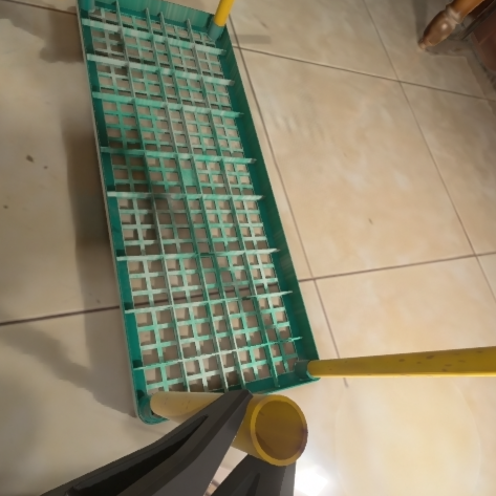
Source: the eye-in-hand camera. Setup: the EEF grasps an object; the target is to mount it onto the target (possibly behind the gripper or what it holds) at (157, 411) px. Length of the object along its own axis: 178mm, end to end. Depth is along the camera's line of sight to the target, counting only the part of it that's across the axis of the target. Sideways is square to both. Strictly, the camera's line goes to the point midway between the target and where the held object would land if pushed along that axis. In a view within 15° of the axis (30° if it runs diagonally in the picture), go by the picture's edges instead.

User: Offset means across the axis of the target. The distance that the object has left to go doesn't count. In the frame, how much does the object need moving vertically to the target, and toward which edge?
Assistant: 7.5 mm, toward the bottom edge
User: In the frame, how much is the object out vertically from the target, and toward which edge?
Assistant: 7.5 mm, toward the top edge
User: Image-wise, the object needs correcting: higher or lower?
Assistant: Lower
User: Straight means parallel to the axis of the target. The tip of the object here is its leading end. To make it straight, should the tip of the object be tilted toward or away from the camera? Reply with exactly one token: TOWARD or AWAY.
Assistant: TOWARD
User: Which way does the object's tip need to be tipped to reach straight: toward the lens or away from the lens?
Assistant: Toward the lens, by 3.6°.
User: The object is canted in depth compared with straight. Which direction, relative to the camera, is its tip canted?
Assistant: Away from the camera
